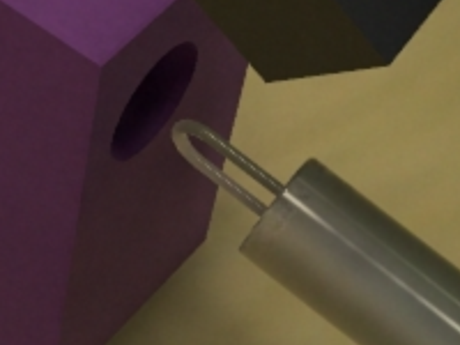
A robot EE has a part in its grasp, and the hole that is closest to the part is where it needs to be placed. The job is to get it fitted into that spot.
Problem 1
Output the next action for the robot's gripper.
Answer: Swing the part's back end 4° up in the image and 11° towards the camera, pivoting on its leading end. Shift the part 1.4 mm up in the image. Then guide it straight in.
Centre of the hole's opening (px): (154, 102)
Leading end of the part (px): (173, 125)
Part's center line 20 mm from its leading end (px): (282, 209)
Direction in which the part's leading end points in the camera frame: [-0.79, -0.61, 0.07]
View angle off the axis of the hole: 72°
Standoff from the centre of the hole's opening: 4.7 mm
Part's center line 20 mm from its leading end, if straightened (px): (285, 199)
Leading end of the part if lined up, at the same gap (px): (180, 118)
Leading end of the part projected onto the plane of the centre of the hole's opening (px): (148, 108)
